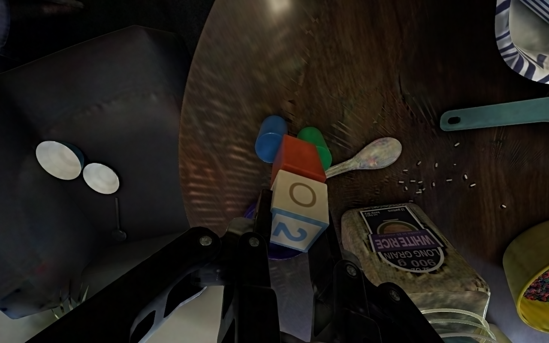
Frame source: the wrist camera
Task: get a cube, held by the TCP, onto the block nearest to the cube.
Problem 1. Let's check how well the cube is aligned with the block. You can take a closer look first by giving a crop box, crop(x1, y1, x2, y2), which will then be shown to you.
crop(220, 130, 340, 250)
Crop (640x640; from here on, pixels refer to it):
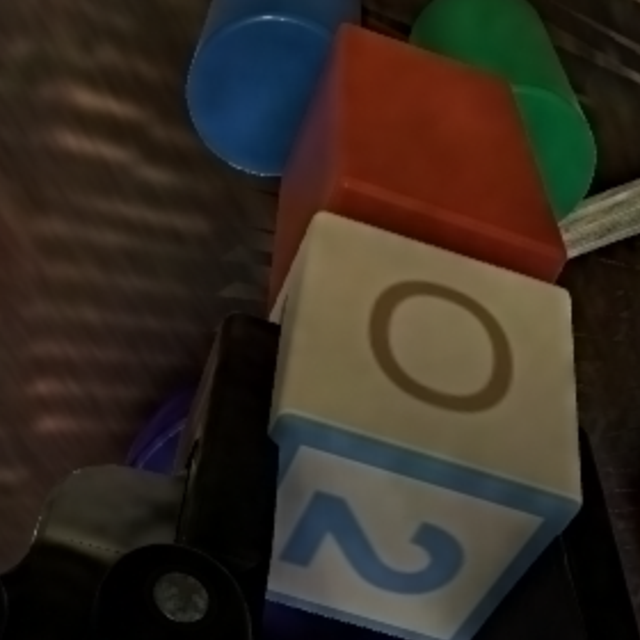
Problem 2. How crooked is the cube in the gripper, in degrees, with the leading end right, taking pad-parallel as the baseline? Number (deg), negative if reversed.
0
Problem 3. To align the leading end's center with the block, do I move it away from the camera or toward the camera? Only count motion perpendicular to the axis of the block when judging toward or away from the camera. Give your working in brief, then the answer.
Leading end at x=398, y=332, block at x=410, y=317
Gap along the axis ≈ 4.8 mm
Pushed straight on, it lands at x=397, y=311
Its miss has a component of 6.4 px toward the camera
Scale that way ≈ 6.96 px/mm
Offset = 6.4 / 6.96 = 0.9 mm
Final answer: away
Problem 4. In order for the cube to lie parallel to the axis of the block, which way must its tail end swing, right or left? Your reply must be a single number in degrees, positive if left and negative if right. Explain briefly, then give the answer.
Leading end at x=398, y=332
30 mm back along its center line: x=379, y=545
If it were straight, that would be at x=410, y=498
The difference has a component of 34.9 px left
At about 10.11 px/mm, that's 34.9 / 10.11 = 3.5 mm
Its tail end leans asin(3.5 / 30) = 7° that way, so its leading end points right
Final answer: -7
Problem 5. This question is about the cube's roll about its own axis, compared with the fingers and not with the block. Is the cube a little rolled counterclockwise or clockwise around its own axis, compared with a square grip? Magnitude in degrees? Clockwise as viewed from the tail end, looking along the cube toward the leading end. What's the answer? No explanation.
2 degrees counterclockwise
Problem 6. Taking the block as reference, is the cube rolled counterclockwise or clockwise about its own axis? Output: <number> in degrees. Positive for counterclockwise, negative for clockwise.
1
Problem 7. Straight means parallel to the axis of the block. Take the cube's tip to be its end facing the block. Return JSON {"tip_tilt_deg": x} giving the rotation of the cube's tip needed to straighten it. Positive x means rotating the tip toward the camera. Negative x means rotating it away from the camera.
{"tip_tilt_deg": -13}
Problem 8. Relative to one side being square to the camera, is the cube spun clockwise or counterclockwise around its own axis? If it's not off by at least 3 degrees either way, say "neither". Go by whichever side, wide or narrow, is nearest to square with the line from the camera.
clockwise
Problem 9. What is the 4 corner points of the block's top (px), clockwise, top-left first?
x=339, y=175, x=573, y=255, x=473, y=443, x=257, y=374
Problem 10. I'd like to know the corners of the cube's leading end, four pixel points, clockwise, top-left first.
x=316, y=202, x=574, y=285, x=469, y=443, x=242, y=374
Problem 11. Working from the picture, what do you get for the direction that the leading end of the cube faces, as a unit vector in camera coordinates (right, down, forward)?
[0.13, -0.65, 0.75]
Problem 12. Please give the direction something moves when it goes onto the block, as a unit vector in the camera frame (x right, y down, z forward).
[0.04, -0.46, 0.89]
